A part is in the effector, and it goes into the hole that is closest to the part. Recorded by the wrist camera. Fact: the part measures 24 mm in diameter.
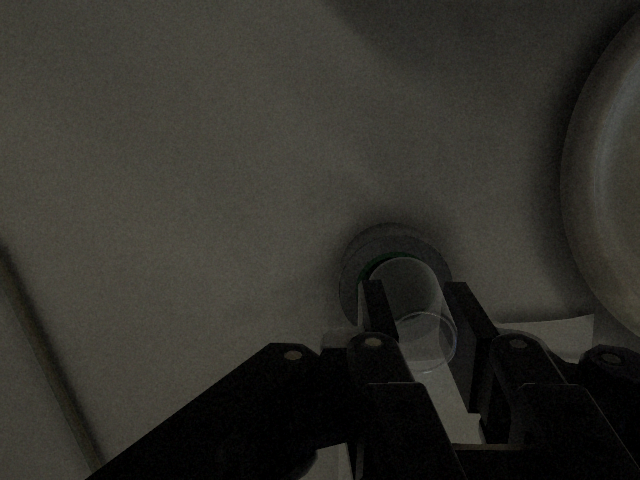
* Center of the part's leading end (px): (402, 290)
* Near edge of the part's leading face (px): (392, 258)
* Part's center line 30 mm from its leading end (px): (418, 335)
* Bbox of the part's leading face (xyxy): [366, 256, 438, 322]
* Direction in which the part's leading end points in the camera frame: [-0.02, -0.34, 0.94]
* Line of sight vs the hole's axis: 18°
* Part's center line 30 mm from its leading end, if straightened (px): (413, 323)
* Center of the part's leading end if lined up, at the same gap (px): (399, 304)

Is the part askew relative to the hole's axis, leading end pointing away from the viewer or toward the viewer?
Toward

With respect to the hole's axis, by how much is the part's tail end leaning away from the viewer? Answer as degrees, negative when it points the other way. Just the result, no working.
8

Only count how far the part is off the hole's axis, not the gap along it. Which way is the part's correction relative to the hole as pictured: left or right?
Left

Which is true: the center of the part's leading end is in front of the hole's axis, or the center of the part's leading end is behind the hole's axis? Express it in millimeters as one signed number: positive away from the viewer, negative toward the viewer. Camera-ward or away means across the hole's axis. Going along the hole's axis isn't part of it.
-4

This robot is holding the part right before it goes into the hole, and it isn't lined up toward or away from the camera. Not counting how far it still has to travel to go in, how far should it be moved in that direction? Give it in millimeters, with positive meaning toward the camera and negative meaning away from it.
-4 mm
